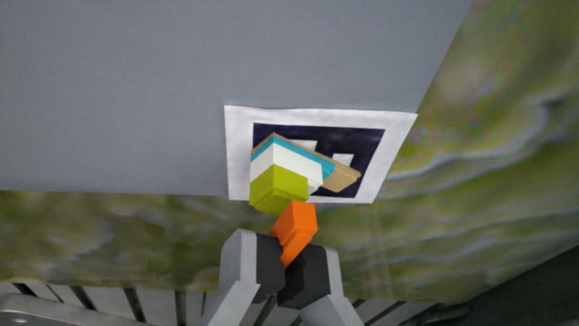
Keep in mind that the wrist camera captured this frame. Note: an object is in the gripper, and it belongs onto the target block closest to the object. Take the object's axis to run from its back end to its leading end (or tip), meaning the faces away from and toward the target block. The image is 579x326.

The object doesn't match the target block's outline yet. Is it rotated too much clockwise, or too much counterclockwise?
It's rotated too much counterclockwise.
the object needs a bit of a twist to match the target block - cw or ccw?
cw
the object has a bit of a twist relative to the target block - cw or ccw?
ccw
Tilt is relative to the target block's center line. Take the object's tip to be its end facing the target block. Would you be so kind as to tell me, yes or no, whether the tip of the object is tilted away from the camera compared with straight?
Yes
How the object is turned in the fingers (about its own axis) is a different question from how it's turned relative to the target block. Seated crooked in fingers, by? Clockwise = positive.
-6°
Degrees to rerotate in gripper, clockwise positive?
+6°
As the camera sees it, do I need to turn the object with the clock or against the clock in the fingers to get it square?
with
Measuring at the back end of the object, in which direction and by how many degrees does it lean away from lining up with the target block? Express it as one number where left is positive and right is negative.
-3°
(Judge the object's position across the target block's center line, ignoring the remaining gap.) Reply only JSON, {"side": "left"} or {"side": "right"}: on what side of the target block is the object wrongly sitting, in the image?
{"side": "right"}
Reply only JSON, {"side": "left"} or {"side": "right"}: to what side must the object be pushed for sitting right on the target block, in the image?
{"side": "left"}
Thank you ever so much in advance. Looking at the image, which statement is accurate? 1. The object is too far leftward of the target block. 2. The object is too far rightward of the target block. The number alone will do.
2
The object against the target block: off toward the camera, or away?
toward the camera
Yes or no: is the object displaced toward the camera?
Yes
